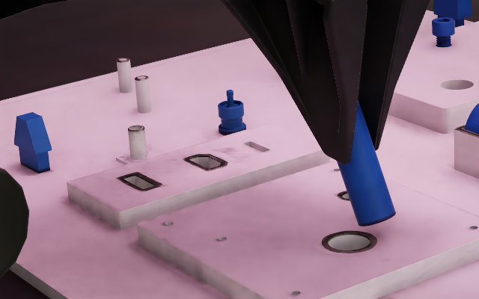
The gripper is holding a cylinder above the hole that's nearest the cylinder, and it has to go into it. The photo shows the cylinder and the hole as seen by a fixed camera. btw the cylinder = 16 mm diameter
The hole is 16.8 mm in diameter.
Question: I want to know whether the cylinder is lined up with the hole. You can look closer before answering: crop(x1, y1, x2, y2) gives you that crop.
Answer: crop(270, 100, 460, 290)
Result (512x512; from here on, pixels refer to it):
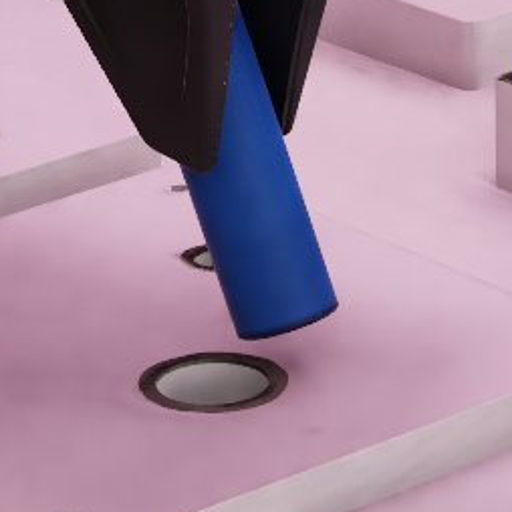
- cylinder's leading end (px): (289, 323)
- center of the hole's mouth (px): (212, 381)
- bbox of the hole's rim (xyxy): [155, 358, 268, 404]
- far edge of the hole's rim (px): (212, 358)
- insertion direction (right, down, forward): [0.06, 0.94, 0.34]
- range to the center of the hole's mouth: 58.7 cm
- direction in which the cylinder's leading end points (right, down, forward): [0.32, 0.94, 0.09]
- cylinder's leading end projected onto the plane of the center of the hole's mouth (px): (290, 364)
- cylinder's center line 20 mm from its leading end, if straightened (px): (284, 199)

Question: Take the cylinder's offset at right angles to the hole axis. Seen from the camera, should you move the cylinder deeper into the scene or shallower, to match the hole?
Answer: Shallower

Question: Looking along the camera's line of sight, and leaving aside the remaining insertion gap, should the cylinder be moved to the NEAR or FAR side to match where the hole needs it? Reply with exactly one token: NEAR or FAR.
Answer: NEAR

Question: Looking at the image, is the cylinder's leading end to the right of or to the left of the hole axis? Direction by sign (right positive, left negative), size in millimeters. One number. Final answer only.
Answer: 11.8

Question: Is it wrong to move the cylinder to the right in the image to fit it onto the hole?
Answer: Yes

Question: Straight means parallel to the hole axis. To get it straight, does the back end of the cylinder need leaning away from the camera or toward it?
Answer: Toward the camera

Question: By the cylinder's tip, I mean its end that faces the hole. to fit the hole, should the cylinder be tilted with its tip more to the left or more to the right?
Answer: left

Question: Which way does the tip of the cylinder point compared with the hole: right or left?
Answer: Right
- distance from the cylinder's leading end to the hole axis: 12.9 mm
